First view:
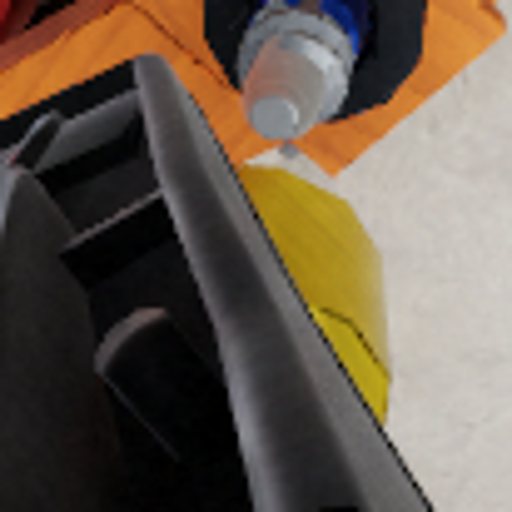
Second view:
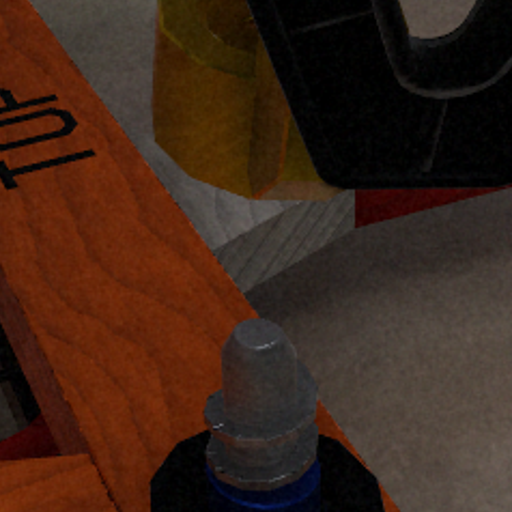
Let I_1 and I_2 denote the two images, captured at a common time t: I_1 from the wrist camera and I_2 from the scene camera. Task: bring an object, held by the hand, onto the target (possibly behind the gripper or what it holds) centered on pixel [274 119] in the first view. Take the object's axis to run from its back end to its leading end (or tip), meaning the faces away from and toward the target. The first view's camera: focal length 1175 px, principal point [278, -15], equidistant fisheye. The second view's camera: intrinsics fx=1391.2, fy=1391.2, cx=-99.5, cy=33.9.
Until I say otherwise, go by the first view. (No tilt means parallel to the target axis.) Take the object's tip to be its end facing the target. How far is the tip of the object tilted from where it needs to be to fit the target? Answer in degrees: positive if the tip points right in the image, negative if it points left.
-10°

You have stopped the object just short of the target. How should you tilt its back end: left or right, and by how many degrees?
Left, 10°

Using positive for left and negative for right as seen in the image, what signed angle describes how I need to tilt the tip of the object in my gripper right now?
-10°

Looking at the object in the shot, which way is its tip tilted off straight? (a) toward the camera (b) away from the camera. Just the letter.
a

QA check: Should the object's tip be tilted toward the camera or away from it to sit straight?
The tip should be tilted 2° away from the camera.

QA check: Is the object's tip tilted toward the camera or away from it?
The tip is tilted 2° toward the camera.

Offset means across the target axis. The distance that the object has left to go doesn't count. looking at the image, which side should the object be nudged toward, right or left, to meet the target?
left

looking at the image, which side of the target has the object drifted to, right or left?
right
